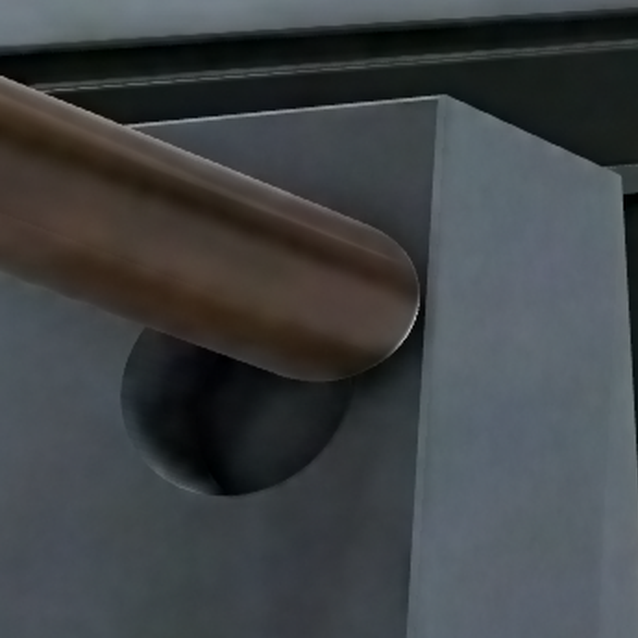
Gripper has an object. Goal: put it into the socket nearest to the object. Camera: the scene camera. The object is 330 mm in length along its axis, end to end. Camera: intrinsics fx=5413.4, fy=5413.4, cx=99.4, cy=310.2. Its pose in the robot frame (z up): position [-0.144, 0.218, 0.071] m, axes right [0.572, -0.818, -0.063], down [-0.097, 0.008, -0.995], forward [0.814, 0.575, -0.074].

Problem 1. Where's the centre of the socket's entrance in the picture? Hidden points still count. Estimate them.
[234, 385]
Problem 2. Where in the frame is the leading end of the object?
[340, 306]
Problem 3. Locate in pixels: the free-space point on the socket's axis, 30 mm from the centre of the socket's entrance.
[11, 305]
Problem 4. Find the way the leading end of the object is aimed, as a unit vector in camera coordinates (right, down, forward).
[0.55, 0.20, 0.81]
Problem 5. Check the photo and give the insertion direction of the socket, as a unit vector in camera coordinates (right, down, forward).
[0.56, 0.21, 0.80]
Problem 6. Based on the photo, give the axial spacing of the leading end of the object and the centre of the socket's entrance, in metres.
0.0014 m
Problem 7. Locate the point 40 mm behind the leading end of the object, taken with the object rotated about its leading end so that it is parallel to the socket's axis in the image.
[40, 189]
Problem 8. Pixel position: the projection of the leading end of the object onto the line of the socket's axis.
[225, 381]
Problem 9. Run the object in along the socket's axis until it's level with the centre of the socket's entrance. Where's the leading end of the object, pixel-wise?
[349, 310]
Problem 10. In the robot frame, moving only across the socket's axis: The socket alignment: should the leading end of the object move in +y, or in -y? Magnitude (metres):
+y, 0.0099 m
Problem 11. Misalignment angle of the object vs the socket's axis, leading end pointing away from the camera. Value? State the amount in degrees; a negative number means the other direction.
1
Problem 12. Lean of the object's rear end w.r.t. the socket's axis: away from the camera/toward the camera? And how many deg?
Toward, 1 degree
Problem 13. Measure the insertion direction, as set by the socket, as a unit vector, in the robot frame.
[0.95, 0.00, -0.30]
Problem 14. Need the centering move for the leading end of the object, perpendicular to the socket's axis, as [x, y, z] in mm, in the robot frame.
[-1.8, 9.9, -5.6]
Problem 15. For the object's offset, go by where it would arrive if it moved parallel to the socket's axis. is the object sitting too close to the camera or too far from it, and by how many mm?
too close to the camera, 7.7 mm
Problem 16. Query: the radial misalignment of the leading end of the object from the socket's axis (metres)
0.0115 m
